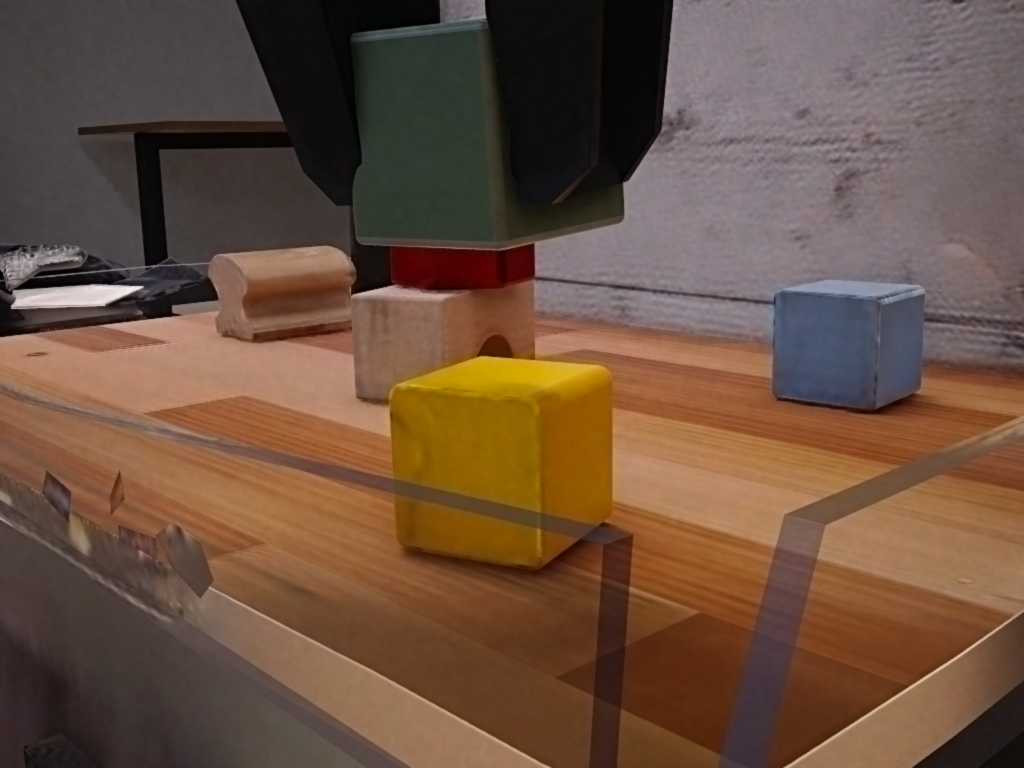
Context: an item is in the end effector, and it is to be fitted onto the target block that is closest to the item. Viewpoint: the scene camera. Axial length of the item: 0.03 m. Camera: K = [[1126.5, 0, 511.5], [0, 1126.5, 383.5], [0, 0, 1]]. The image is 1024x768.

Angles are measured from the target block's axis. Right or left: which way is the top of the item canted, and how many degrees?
Left, 2.3 degrees
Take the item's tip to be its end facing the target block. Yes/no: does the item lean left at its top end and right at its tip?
yes
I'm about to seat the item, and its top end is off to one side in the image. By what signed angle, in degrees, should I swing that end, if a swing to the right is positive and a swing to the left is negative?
2.3°
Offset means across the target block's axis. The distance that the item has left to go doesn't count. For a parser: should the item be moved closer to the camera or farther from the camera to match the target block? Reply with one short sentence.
It should be moved farther from the camera.
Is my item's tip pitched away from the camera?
Yes.
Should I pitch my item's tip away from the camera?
No.
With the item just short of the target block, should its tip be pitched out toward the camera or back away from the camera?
Out toward the camera
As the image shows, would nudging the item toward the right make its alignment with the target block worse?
No
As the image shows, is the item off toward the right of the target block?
No
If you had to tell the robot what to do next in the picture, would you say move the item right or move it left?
I'd say move it right.
